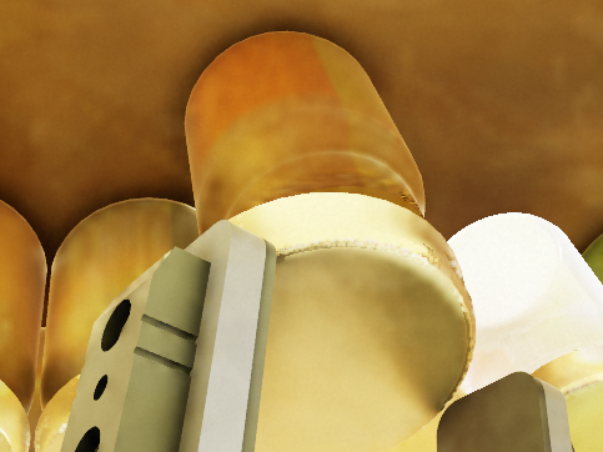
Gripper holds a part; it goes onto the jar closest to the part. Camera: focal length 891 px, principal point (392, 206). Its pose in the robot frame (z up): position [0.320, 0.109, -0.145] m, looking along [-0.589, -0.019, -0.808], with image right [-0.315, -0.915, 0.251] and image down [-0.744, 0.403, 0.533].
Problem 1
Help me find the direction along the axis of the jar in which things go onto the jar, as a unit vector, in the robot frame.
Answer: [0.00, 0.00, -1.00]

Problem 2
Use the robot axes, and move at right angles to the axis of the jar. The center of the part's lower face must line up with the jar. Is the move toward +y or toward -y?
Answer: -y

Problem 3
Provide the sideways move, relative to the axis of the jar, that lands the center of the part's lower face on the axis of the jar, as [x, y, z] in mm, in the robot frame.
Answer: [-17.7, -3.6, 0.0]

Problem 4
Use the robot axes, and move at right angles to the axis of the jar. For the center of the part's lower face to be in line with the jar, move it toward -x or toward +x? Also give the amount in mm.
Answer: -x, 18 mm

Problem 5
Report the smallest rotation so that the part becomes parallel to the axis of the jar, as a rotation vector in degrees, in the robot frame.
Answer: [1, 0, 0]

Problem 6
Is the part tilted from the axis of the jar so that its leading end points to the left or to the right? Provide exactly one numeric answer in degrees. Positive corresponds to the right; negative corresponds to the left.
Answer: 1.0

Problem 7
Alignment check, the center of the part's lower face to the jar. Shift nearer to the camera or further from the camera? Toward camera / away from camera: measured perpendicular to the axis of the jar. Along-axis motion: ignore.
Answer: further

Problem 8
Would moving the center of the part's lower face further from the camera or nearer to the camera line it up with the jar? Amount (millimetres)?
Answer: further, 17 mm
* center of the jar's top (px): (335, 277)
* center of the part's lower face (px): (313, 323)
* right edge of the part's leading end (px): (462, 277)
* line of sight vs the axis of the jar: 39.1 degrees
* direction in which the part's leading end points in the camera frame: [-0.24, -0.54, 0.81]
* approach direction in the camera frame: [-0.25, -0.53, 0.81]
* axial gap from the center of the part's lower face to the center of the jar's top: 30 mm
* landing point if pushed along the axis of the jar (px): (284, 220)
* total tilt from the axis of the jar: 1.0 degrees
